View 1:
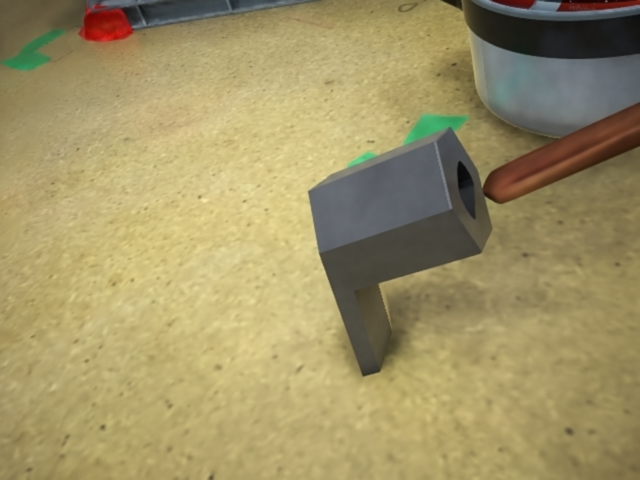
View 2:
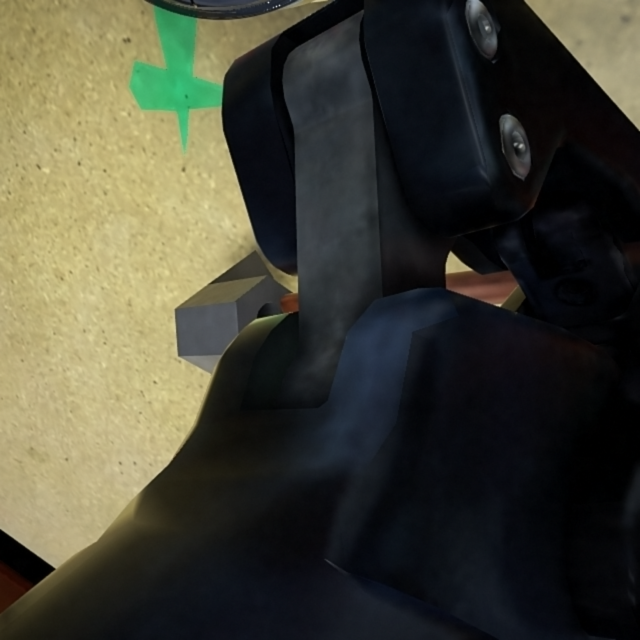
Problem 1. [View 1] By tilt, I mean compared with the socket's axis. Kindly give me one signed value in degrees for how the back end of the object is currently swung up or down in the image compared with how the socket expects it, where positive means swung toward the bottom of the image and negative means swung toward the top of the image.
-5°

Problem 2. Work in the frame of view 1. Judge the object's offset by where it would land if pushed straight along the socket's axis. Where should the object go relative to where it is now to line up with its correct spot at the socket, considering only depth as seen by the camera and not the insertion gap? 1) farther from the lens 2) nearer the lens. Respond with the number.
2

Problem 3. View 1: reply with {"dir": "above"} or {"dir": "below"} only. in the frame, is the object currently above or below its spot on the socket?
{"dir": "below"}
